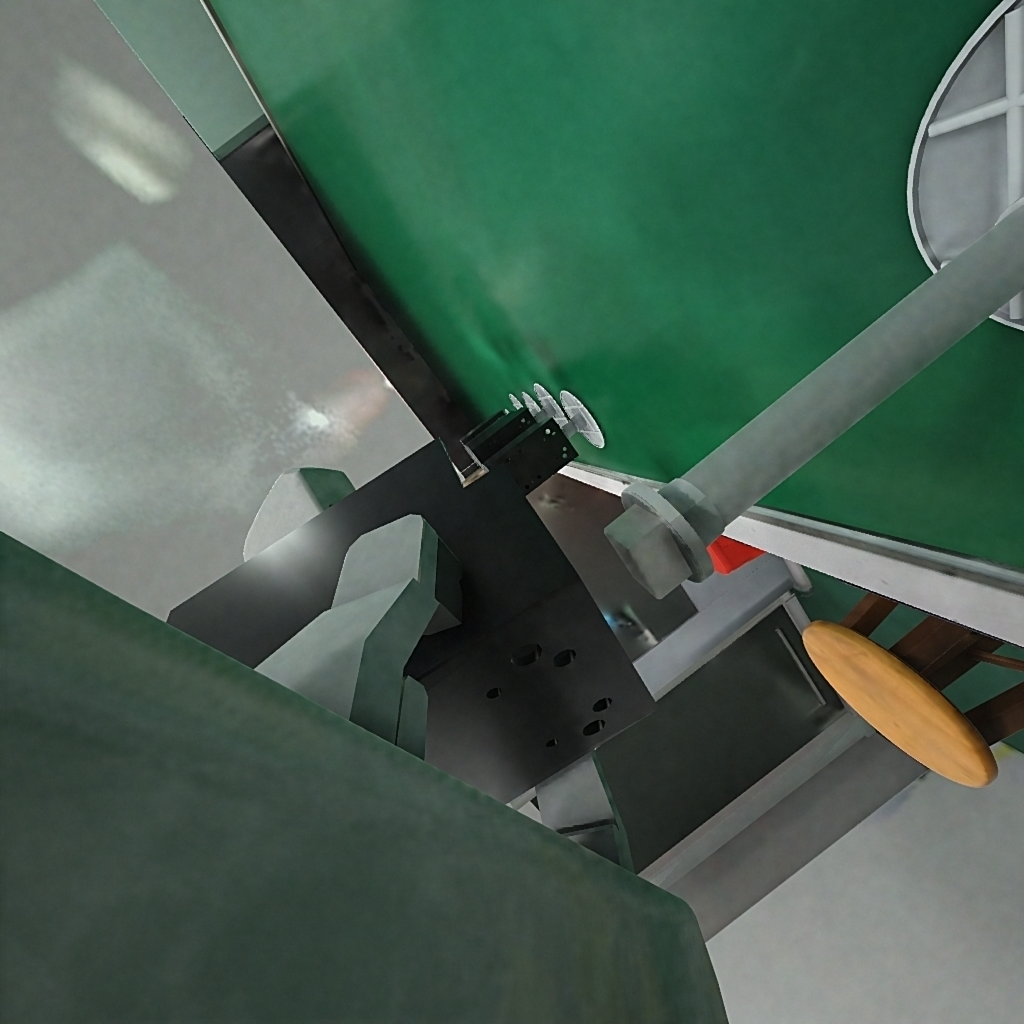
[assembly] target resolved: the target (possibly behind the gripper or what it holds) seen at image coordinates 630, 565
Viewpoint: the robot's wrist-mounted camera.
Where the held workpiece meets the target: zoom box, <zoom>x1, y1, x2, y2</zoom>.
<zoom>350, 370, 760, 780</zoom>
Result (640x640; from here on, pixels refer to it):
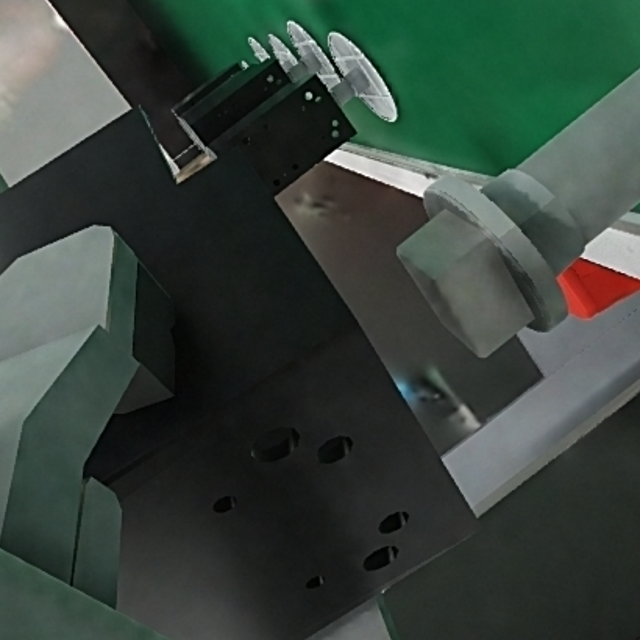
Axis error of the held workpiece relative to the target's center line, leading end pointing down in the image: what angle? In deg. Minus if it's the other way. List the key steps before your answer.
Leading end at (365, 343)
30 mm back along its center line: (208, 443)
If it were straight, that would be at (216, 457)
The difference has a component of 16.7 px up in the image
At about 6.38 px/mm, that's 16.7 / 6.38 = 2.6 mm
Its back end leans asin(2.6 / 30) = 5° that way, so its leading end points down in the image
So: 5
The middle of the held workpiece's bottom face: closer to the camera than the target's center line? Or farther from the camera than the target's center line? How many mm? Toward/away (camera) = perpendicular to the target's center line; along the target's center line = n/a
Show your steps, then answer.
Leading end at (365, 343), target at (437, 305)
Gap along the axis ≈ 12.2 mm
Pushed straight on, it lands at (425, 297)
Its miss has a component of 3.8 px farther from the camera
Scale that way ≈ 0.86 px/mm
Offset = 3.8 / 0.86 = 4.4 mm
So: Farther, 4.4 mm
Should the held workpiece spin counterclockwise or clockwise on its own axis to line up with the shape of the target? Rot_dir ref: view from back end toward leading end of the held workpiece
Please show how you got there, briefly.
Across its leading end, its midline runs from (313, 266) to (433, 446)
Matched to the target, that would run from (323, 281) to (423, 429)
So it's rolled about 12° clockwise
So: Counterclockwise
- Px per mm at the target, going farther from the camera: 0.9
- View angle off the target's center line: 82°
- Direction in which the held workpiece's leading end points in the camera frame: [0.84, -0.54, -0.02]
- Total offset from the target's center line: 4.9 mm
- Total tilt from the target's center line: 5°
